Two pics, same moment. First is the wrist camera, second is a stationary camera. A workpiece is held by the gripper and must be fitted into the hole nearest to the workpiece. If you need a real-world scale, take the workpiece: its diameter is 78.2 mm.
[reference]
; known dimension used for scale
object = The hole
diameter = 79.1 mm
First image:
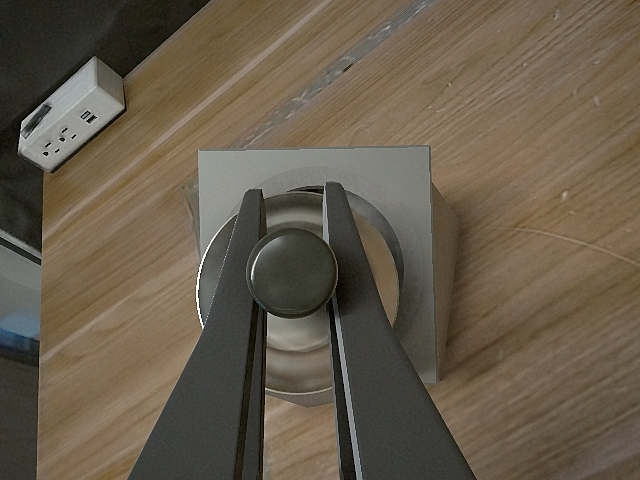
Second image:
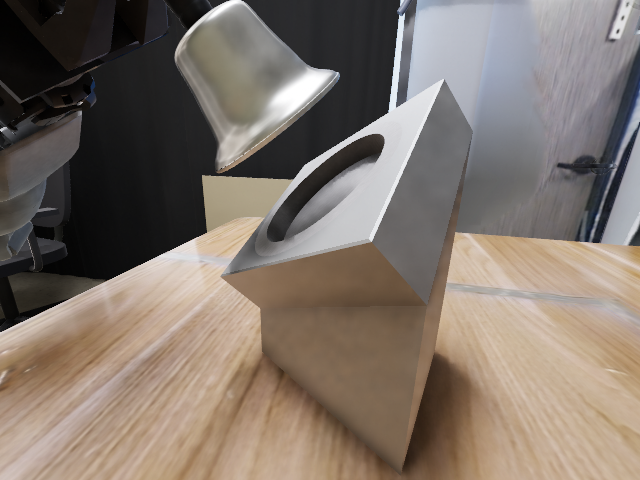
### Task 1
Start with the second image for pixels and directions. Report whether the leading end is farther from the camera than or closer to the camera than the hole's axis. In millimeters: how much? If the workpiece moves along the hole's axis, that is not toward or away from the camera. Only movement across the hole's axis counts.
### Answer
farther, 11 mm
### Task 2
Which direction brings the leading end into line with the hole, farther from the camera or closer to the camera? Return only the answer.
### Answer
closer
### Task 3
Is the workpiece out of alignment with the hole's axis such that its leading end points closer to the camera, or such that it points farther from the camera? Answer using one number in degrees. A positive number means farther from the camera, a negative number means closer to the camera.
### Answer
3
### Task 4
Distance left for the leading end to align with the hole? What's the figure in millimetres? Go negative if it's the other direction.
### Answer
3
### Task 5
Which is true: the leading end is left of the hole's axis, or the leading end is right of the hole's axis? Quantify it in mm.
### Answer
right, 3 mm
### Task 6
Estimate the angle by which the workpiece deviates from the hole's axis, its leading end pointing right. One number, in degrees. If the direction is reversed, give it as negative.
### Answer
-5
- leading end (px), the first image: (298, 290)
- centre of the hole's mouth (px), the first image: (318, 271)
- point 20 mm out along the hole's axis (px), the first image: (321, 273)
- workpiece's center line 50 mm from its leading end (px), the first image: (296, 287)
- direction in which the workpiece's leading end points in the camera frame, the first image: [-0.03, 0.12, 0.99]
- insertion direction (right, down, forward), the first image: [-0.06, 0.02, 1.00]
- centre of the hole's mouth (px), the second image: (320, 185)
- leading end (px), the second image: (276, 125)
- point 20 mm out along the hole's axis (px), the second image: (295, 156)
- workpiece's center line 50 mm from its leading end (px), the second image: (204, 26)
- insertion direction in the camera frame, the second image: [0.64, 0.66, 0.39]
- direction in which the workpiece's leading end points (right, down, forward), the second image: [0.56, 0.69, 0.45]
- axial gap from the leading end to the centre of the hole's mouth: 36 mm
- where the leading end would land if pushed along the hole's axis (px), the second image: (321, 177)
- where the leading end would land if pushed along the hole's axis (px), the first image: (297, 284)
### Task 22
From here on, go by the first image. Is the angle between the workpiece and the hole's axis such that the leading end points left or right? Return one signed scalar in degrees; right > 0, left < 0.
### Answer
2
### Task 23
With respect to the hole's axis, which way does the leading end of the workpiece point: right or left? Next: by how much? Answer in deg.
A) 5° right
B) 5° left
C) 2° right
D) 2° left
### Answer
C
